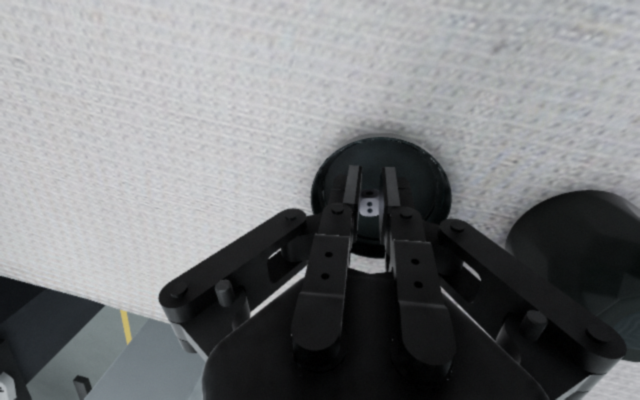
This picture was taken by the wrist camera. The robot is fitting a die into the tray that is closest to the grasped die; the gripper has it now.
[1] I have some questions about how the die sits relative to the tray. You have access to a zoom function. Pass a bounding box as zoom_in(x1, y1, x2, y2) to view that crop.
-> zoom_in(240, 50, 520, 330)
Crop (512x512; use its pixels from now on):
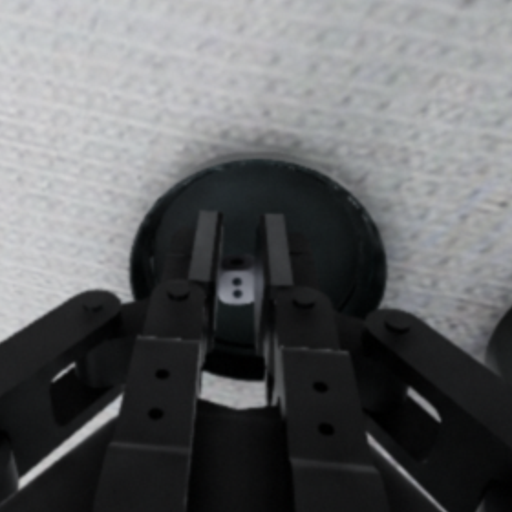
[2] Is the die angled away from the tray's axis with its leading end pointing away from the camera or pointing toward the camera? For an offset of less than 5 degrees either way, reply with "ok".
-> ok
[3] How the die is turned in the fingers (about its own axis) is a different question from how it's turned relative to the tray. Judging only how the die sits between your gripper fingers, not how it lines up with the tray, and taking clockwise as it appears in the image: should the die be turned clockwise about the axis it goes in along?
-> Yes
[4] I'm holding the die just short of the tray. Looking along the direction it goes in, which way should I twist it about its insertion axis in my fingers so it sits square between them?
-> Clockwise
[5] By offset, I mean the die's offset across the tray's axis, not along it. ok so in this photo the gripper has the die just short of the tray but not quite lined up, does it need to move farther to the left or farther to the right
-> farther to the right
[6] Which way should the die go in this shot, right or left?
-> It should go right.
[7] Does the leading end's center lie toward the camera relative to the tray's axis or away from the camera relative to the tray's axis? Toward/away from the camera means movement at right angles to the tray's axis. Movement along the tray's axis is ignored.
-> toward
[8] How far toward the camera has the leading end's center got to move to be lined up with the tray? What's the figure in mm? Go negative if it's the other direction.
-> -6.4
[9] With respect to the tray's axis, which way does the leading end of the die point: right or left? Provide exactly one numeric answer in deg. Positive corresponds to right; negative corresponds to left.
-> -1
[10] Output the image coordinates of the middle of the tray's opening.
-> (252, 282)
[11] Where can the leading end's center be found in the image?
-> (238, 269)
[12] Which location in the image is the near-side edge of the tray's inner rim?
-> (257, 163)
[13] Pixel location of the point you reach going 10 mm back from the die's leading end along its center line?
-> (237, 285)
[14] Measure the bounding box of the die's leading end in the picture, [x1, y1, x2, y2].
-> [218, 252, 257, 286]
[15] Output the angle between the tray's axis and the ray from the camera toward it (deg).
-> 29 degrees
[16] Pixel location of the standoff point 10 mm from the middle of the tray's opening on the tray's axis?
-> (252, 298)
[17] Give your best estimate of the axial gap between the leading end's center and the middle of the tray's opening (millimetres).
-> 3.6 mm
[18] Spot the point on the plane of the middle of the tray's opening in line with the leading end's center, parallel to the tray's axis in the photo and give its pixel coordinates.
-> (238, 264)
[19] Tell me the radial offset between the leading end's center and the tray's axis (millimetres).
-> 8.0 mm
